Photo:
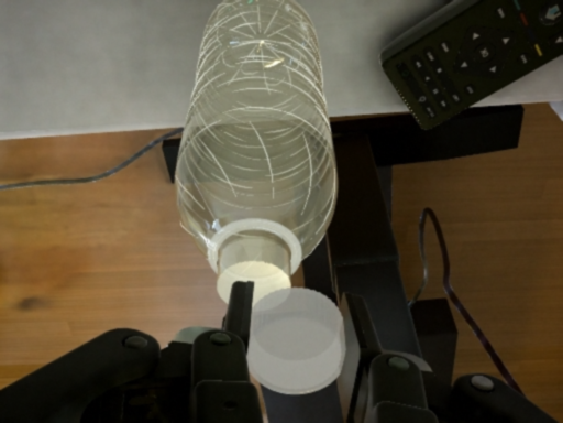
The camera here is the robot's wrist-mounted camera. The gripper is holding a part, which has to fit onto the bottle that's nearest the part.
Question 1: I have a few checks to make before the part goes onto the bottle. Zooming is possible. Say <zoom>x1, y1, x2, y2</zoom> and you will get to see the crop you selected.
<zoom>180, 133, 470, 423</zoom>
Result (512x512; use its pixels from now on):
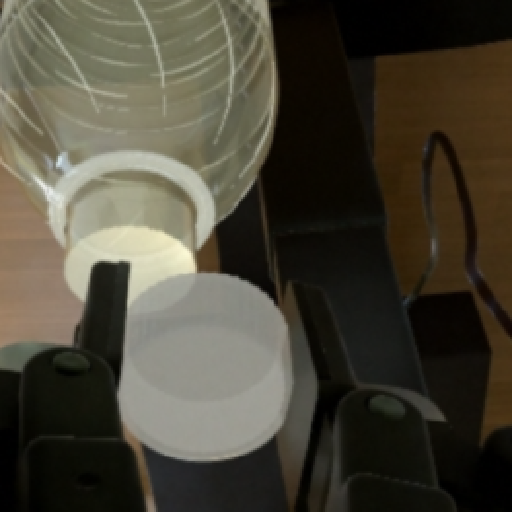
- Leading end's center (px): (203, 343)
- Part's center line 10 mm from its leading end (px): (203, 382)
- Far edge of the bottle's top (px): (131, 315)
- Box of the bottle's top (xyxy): [63, 225, 195, 315]
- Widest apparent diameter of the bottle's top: 132 px
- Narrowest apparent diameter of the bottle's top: 89 px
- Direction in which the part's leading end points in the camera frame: [0.01, -0.45, 0.89]
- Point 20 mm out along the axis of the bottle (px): (127, 362)
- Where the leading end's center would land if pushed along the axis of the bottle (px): (200, 270)
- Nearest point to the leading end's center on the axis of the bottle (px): (128, 344)

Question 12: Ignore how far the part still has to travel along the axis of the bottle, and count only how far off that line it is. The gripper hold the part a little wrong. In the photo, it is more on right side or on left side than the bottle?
Right side

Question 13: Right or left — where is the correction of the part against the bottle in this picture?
Left

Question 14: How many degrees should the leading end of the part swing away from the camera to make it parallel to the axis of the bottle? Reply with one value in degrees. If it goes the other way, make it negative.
-14
